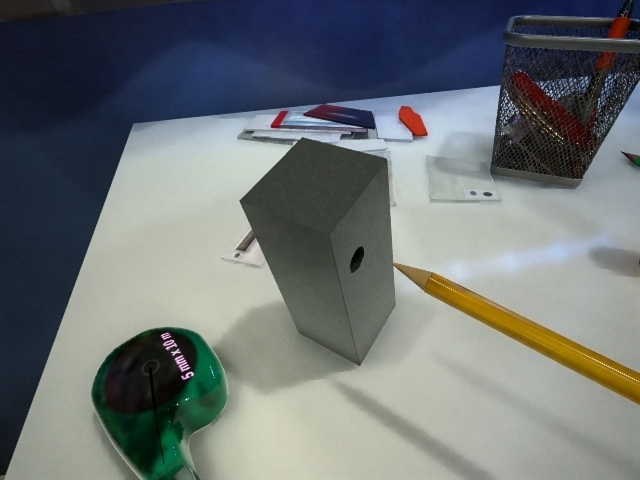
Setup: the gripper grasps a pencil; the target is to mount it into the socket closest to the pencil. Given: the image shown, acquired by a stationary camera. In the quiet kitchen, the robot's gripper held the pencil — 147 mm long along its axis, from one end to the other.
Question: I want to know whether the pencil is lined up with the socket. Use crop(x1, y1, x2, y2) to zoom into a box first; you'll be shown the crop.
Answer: crop(290, 200, 480, 390)
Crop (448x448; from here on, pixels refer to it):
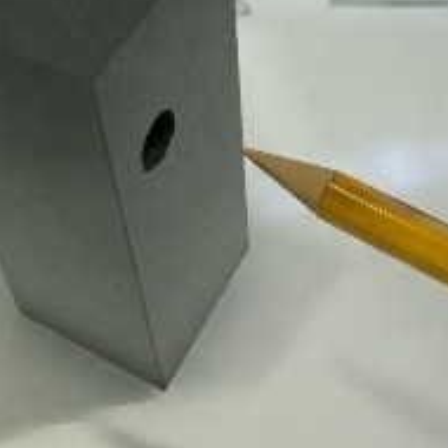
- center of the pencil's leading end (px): (242, 149)
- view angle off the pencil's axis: 73 degrees
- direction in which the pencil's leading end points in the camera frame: [-0.78, -0.41, 0.47]
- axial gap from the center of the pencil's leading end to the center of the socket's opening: 12.7 mm
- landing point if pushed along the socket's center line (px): (167, 120)
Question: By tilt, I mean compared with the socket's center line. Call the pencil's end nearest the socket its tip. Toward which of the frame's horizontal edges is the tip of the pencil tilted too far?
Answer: Toward the top edge
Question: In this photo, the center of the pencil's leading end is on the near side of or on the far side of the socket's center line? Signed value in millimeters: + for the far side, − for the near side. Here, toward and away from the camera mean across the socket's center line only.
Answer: 0.3
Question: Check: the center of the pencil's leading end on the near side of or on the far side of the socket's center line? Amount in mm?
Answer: far side, 0.3 mm
